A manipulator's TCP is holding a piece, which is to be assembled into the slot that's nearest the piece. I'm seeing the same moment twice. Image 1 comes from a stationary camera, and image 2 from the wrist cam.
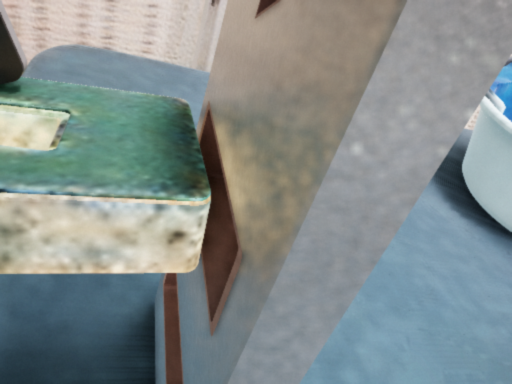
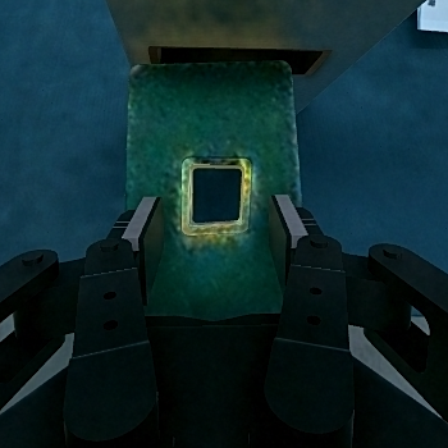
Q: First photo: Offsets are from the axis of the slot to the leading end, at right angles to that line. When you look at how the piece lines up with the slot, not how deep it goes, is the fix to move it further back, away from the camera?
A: No

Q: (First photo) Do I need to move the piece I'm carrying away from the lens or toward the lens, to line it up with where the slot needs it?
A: I need to move it toward the lens.

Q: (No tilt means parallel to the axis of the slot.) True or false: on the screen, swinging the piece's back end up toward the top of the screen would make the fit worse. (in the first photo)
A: False

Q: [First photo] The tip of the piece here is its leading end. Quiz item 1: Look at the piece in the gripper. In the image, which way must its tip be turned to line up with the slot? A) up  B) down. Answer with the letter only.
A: B

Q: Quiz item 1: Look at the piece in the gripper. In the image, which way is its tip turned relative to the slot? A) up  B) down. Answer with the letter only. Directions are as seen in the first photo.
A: A

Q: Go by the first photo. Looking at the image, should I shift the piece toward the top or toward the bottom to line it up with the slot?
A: Shift it toward the bottom of the image.
